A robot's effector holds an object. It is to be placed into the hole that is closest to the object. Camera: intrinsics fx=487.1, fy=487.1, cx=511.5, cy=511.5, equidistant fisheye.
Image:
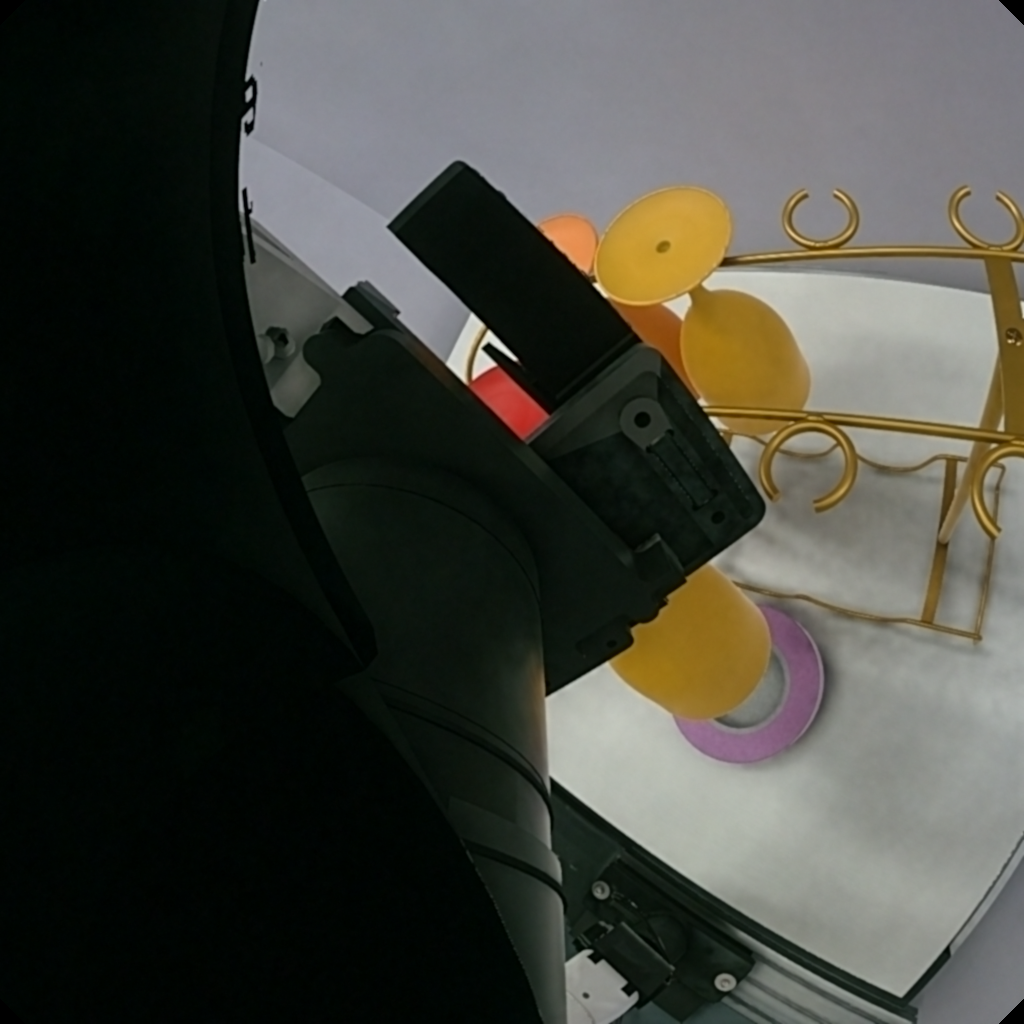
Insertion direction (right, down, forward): [0.66, 0.30, 0.69]
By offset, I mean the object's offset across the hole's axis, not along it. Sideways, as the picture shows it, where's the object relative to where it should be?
Too far right
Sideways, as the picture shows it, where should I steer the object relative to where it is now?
Further left
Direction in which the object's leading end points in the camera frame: [0.68, 0.53, 0.51]
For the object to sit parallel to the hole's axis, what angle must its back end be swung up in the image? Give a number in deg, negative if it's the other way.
-16
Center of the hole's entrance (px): [740, 683]
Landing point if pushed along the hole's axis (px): [764, 663]
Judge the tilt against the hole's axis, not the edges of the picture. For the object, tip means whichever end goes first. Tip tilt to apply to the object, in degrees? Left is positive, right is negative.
+4°
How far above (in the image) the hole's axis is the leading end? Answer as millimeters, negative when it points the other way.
+15
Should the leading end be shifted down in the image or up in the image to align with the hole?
Down
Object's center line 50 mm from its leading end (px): [668, 623]
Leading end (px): [706, 653]
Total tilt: 17 deg
